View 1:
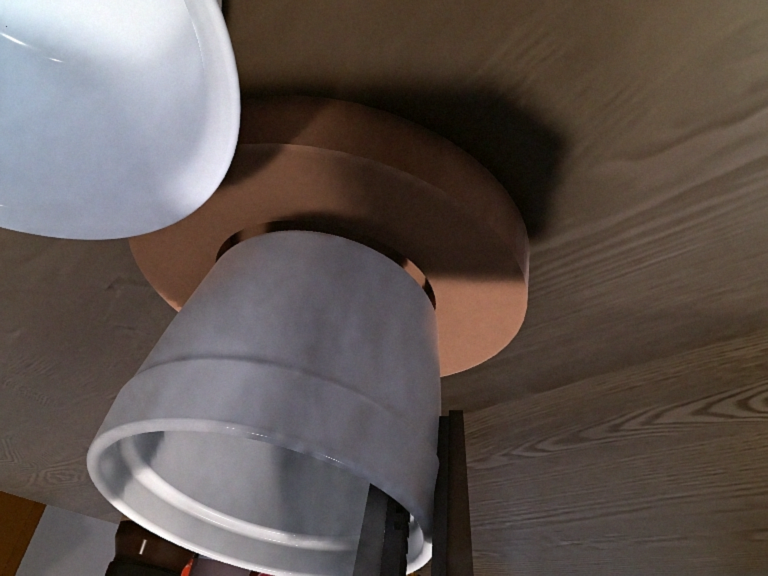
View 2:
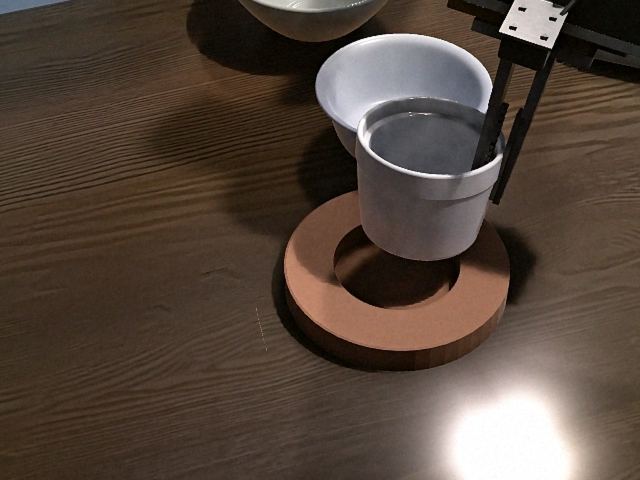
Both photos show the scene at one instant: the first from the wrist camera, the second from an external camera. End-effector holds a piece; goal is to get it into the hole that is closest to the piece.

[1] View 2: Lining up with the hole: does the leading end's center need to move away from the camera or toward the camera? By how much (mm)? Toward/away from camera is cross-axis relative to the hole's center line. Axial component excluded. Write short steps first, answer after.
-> View 2: leading end at (419, 225), hole at (396, 261)
View 1: leading end at (324, 311), hole at (325, 293)
Let g be the gap along the axis, d the offset away from view 2's camera, and s the offset to the right in view 2
s ≈ 12.0 mm
In view 2 it looks 22.5 mm out along the axis: 0.69 g + 0.73 d - 0.01 s = 22.5
In view 1 it looks 5.5 mm out along the axis: 0.85 g - 0.42 d - 0.31 s = 5.5
Solving: g = 17.8 mm, d = 14.1 mm
Answer: 14.1 mm toward
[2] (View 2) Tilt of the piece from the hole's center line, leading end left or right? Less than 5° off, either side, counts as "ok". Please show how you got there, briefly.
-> Leading end at (419, 225)
50 mm back along its center line: (428, 157)
If it were straight, that would be at (423, 164)
The difference has a component of 4.3 px right
At about 1.75 px/mm, that's 4.3 / 1.75 = 2.5 mm
Its tail end leans asin(2.5 / 50) = 3° that way, so its leading end points left
Answer: ok
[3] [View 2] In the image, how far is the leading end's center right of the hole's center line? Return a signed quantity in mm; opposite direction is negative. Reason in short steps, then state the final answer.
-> Leading end at (419, 225), hole at (396, 261)
Gap along the axis ≈ 17.9 mm
Pushed straight in, it lands at (417, 246)
Its miss has a component of 19.7 px right
Scale that way ≈ 1.64 px/mm
Offset = 19.7 / 1.64 = 12.0 mm
Answer: +12.0
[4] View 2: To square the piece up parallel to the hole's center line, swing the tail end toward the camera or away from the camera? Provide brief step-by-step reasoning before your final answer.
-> If it were straight, the piece would be seen about 45° from end-on
It's seen about 53° from end-on
Its tail end leans 53 - 45 = 8° away from the camera, so its leading end points toward the camera
Answer: toward
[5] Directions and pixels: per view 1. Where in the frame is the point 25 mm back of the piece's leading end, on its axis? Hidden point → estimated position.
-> (303, 378)
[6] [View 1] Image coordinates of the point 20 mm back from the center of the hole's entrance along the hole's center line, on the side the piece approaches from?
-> (312, 343)
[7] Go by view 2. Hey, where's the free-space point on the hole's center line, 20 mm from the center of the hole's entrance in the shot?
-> (398, 238)
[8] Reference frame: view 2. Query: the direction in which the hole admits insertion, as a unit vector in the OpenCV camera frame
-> [0.01, 0.70, 0.71]
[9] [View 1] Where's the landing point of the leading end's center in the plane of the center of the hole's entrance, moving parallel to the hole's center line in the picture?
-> (336, 265)
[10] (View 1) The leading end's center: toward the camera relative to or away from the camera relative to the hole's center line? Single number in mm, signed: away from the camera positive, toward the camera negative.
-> -18.5
